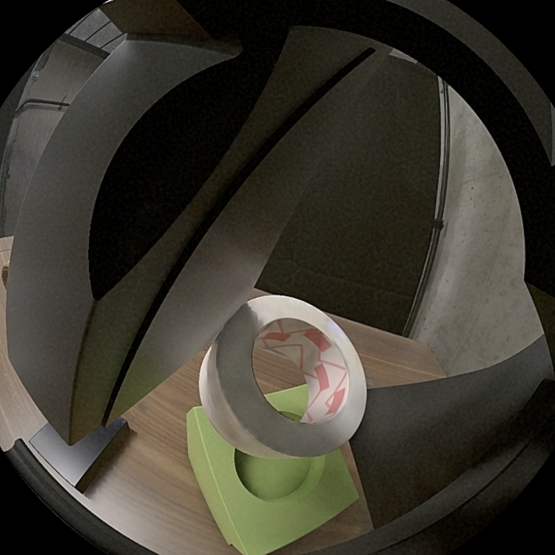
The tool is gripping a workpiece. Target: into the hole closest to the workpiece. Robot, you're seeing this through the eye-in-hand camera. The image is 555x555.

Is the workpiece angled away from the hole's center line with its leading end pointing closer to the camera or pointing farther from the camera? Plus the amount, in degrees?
1 degree closer
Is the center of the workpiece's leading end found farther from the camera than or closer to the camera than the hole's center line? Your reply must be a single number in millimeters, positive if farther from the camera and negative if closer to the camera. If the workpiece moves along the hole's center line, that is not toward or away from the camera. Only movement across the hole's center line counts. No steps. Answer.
-24.6
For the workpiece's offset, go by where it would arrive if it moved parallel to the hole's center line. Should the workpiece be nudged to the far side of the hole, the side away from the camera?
Yes
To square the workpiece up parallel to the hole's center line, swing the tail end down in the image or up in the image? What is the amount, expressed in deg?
0 degrees
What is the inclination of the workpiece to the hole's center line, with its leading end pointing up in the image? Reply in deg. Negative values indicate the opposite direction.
0
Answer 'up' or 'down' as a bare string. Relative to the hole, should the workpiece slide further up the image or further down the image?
down
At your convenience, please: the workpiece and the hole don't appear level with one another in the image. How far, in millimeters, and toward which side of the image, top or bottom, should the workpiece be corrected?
Toward the bottom, 40.2 mm
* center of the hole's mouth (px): (284, 457)
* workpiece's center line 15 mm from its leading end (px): (287, 378)
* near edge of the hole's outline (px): (235, 468)
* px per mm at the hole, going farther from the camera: 1.4
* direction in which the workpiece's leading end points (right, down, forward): [-0.48, 0.64, 0.60]
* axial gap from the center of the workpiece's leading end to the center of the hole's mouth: 48.9 mm
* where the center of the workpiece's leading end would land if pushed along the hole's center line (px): (236, 406)
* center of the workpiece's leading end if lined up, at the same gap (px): (334, 453)
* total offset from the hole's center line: 47.1 mm
